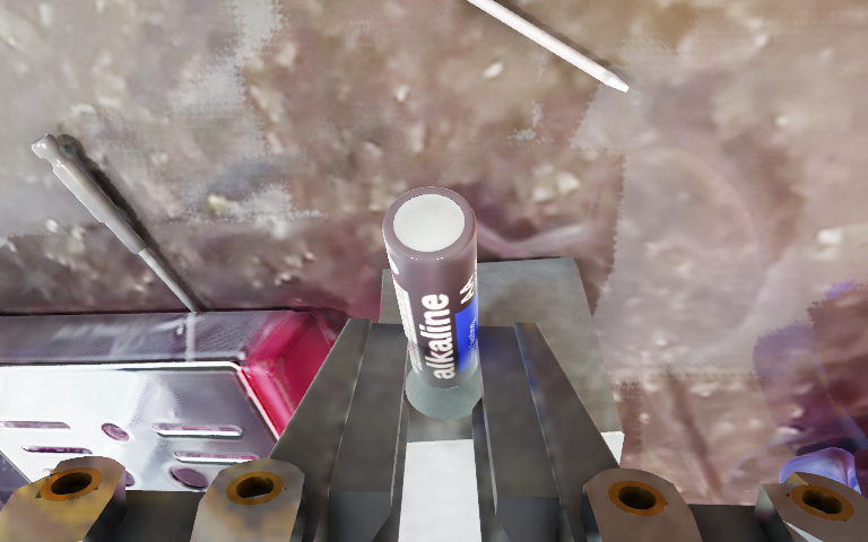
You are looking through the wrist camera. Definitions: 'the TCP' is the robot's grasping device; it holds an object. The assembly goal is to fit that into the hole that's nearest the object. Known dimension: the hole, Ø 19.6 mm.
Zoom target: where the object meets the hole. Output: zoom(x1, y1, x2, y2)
zoom(230, 70, 650, 490)
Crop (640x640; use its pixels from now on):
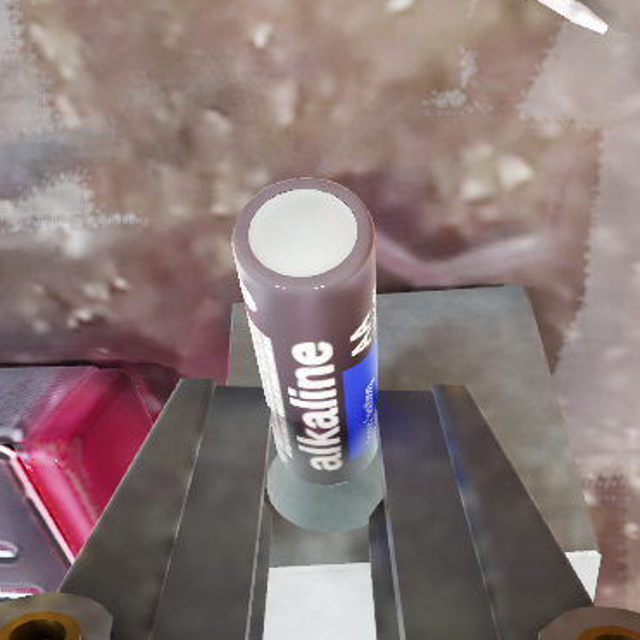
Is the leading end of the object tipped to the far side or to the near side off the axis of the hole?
Far side
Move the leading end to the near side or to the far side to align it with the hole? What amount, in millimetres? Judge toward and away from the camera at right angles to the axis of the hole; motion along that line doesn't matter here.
Far side, 2 mm
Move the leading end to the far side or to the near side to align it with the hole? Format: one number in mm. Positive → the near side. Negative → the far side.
-2
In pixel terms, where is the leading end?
(328,443)
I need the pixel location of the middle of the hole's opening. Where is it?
(333,478)
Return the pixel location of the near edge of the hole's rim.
(338,532)
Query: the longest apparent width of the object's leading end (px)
97 px
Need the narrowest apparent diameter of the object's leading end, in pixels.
88 px
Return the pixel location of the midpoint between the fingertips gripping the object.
(321,470)
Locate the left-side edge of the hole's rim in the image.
(266,484)
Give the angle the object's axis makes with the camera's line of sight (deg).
25°
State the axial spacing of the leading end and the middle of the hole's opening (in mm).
9 mm
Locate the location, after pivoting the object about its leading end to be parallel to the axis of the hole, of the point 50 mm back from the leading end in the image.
(299,128)
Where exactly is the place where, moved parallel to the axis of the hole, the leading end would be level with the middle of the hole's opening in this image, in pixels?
(331,487)
